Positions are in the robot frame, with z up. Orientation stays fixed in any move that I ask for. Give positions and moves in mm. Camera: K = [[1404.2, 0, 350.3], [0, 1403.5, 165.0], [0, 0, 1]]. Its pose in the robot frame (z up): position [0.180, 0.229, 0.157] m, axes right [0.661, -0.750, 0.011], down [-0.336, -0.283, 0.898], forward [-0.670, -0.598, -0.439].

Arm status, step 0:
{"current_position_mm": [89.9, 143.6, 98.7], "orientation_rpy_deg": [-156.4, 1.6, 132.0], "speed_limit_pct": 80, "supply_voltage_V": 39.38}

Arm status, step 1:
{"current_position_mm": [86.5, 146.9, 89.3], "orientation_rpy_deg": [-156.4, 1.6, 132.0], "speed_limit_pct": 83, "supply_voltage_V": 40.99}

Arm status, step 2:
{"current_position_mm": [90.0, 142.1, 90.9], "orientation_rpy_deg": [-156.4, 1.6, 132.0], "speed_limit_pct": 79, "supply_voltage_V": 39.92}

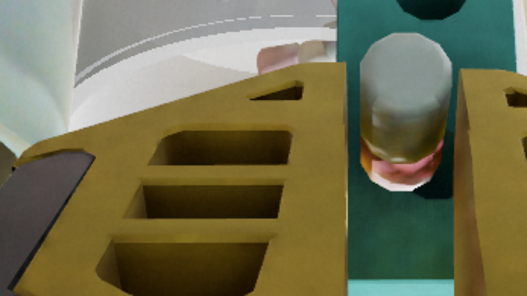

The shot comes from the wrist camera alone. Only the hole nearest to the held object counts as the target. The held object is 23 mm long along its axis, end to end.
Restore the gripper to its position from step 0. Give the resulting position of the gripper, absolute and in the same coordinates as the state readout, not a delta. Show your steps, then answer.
Now at [90.0, 142.1, 90.9]
Move by [-0.1, 1.5, 7.8]
x: 90.0 - 0.1 = 89.9
y: 142.1 + 1.5 = 143.6
z: 90.9 + 7.8 = 98.7
So: [89.9, 143.6, 98.7]

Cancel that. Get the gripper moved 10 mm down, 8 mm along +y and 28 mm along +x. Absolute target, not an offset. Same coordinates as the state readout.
[118.0, 150.1, 80.9]

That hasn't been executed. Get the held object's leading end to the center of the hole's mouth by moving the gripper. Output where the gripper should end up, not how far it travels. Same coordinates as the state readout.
[85.3, 132.2, 86.8]
